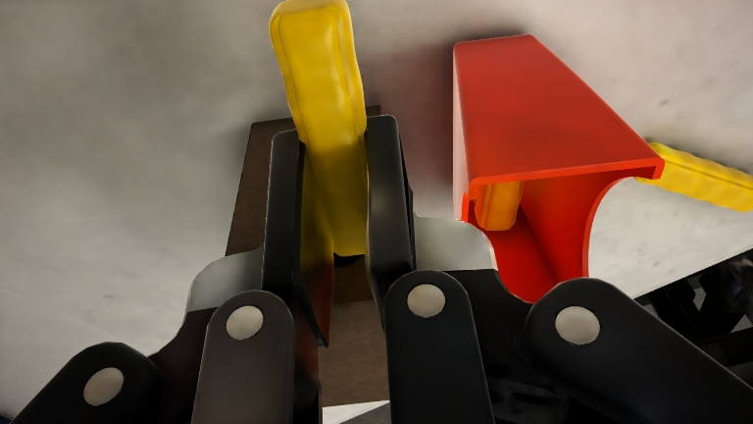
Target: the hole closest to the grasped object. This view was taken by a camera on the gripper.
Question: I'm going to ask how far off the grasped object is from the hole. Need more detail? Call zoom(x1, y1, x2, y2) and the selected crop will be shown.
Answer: zoom(150, 20, 530, 400)
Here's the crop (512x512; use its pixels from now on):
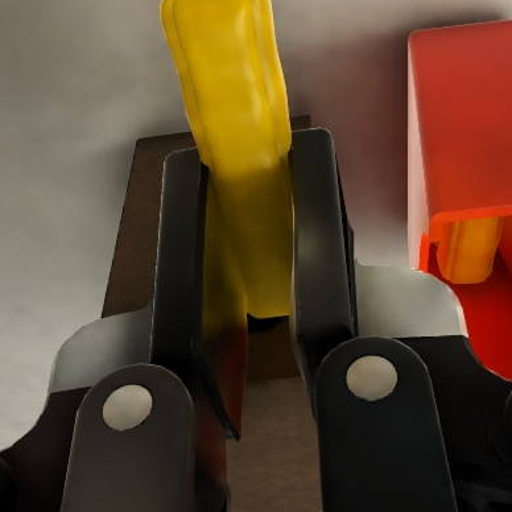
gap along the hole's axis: 5.0 mm
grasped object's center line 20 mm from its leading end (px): (258, 200)
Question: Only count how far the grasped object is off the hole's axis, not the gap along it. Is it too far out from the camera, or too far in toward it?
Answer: Too far in toward the camera, 5.2 mm.
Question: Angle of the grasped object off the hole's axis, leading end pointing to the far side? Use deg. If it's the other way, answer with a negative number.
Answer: -5
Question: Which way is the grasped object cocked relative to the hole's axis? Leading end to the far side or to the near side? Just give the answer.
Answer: near side
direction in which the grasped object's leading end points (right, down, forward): [0.14, 0.76, 0.63]
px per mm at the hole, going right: 5.7
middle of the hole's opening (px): (248, 304)
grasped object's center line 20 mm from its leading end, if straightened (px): (259, 207)
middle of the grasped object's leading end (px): (280, 298)
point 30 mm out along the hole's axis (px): (211, 168)
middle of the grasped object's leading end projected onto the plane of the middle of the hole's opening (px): (284, 318)
